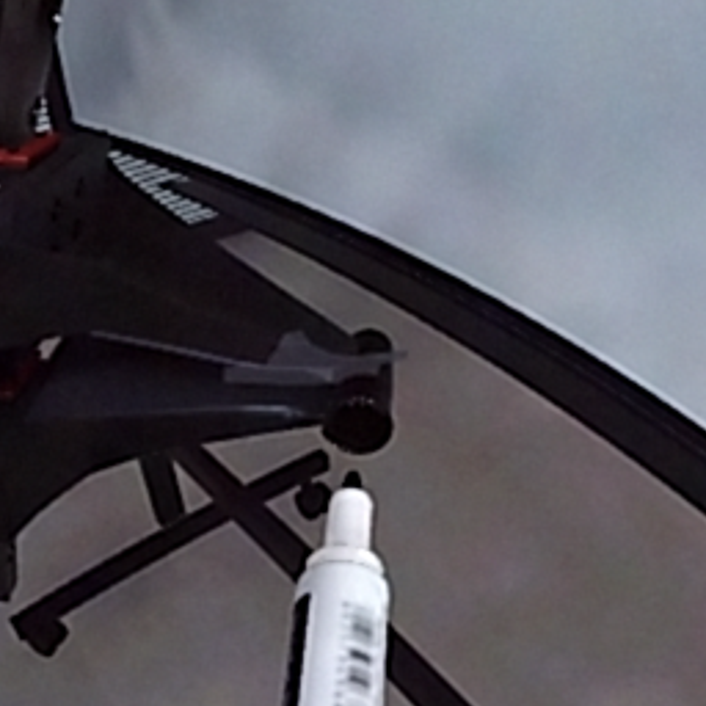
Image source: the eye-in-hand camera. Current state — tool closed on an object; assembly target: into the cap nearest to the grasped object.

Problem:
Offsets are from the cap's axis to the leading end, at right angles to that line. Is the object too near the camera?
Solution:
Yes

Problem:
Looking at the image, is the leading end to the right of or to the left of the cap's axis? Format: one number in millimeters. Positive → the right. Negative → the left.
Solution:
0.2

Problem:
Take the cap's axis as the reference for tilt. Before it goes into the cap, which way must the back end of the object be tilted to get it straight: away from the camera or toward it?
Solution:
The back end must be tilted 10° toward the camera.
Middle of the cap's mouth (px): x=358, y=427
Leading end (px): x=353, y=471
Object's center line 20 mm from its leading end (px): x=345, y=555
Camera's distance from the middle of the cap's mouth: 16.7 cm
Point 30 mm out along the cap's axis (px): x=346, y=517
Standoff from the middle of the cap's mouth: 20.3 mm
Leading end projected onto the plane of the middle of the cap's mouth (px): x=360, y=414
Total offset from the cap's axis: 3.2 mm
